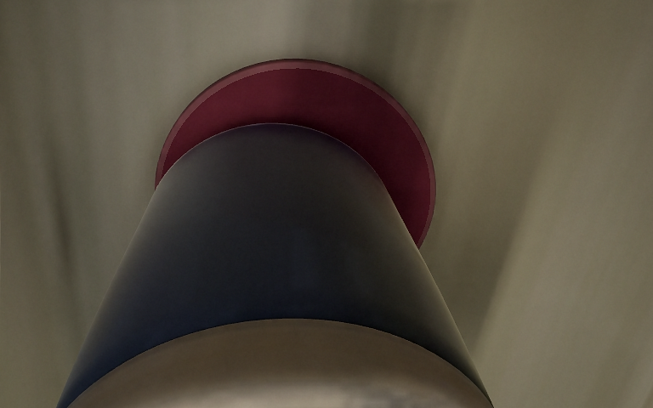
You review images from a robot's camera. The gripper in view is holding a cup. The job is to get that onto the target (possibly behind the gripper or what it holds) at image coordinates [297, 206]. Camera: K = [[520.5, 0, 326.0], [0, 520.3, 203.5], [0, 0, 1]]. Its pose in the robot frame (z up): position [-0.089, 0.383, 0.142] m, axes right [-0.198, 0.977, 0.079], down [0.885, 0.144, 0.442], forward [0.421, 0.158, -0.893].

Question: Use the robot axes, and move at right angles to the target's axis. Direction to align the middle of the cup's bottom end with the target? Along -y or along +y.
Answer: +y

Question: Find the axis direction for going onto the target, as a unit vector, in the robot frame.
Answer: [0.00, 0.00, -1.00]

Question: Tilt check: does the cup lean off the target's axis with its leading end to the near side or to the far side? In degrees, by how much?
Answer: Far side, 1 degree

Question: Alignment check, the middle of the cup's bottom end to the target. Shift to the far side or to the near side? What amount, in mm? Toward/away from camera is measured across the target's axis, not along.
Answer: Near side, 9 mm

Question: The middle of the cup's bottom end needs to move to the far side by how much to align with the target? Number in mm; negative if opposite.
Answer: -9

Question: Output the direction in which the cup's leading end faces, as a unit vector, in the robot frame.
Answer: [0.02, -0.02, -1.00]

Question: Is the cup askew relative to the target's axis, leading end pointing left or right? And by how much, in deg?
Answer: Left, 1 degree

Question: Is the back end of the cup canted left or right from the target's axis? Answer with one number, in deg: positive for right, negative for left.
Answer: 1

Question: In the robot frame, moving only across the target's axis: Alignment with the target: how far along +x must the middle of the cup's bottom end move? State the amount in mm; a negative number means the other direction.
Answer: -11

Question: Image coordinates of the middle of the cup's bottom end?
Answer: (273, 245)

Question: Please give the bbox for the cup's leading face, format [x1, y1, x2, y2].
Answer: [144, 122, 396, 345]

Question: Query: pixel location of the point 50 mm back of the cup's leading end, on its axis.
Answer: (275, 352)

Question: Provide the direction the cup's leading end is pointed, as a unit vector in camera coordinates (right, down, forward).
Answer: [-0.10, -0.43, 0.90]

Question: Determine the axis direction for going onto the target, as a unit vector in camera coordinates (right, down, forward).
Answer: [-0.08, -0.44, 0.89]

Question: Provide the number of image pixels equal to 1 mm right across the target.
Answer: 3.1

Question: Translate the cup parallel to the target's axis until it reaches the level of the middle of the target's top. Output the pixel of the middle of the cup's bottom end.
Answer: (273, 231)

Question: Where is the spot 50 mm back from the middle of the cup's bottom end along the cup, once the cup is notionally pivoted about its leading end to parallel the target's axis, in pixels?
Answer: (270, 355)

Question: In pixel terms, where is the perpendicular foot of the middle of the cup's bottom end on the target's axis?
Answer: (297, 219)
